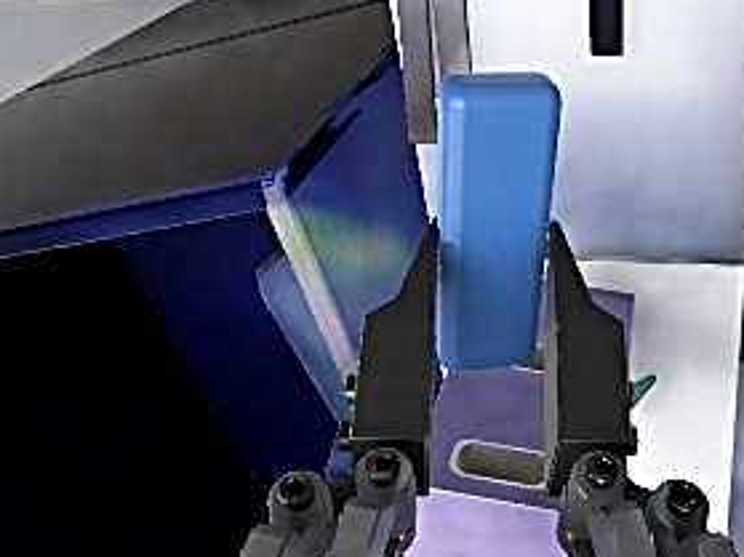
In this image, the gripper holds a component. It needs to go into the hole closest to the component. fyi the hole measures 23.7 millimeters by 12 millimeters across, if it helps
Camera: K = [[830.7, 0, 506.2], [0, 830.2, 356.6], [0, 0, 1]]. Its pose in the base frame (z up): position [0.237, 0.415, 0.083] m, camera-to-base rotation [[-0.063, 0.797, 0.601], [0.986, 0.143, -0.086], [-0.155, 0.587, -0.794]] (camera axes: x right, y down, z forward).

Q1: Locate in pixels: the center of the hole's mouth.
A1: [502, 463]

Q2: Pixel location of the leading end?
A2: [485, 361]

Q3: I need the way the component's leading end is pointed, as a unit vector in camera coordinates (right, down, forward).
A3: [-0.06, 0.78, 0.63]

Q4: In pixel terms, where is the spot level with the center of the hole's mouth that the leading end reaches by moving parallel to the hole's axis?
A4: [476, 461]

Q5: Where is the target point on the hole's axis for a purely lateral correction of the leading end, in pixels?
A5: [514, 363]

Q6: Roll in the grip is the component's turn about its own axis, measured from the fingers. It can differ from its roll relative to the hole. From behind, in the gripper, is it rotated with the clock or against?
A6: against

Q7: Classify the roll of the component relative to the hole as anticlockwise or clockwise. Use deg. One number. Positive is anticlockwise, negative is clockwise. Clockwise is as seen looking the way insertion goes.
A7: 24.1

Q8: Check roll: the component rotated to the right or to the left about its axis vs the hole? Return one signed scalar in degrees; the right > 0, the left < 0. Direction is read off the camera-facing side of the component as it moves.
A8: 24.1

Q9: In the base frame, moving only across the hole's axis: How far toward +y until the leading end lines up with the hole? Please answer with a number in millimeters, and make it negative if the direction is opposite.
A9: 6.7

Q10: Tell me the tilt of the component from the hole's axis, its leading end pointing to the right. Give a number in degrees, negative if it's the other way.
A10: 1.1

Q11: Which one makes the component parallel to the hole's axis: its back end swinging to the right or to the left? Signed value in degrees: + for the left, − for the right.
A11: -1.1

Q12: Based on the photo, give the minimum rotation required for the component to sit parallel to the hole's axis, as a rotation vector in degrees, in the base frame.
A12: [0, -2, -1]

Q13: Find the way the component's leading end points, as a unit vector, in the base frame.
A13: [1.00, 0.00, -0.03]
